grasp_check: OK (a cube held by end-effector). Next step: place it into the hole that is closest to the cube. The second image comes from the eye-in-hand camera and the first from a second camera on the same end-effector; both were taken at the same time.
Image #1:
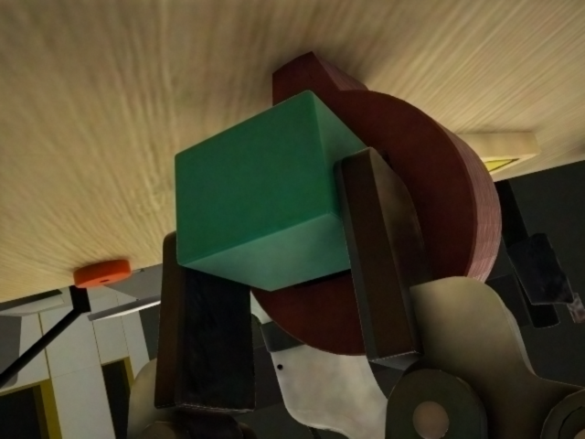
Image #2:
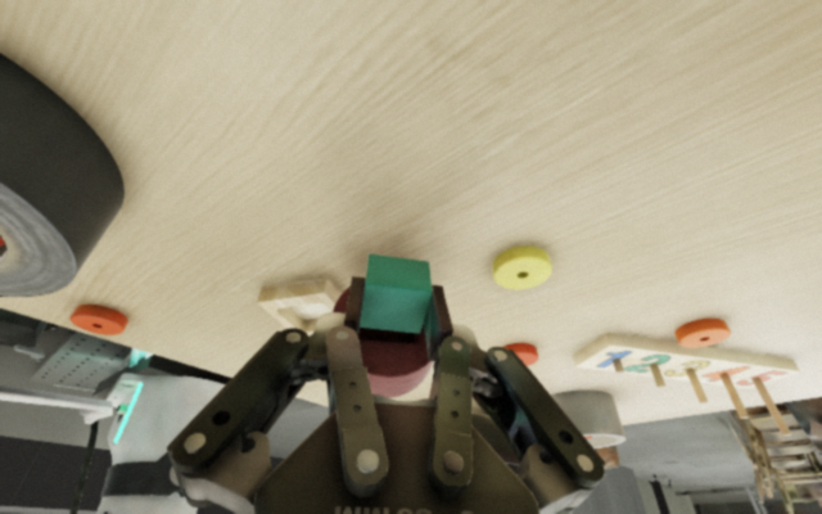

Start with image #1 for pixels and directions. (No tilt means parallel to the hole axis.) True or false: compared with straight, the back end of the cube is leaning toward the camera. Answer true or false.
false
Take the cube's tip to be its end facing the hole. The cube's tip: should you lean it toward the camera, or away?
away
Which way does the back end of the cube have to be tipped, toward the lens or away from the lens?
Toward the lens
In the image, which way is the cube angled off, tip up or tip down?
Tip down
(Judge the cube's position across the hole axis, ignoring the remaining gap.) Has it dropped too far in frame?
Yes
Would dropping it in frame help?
No
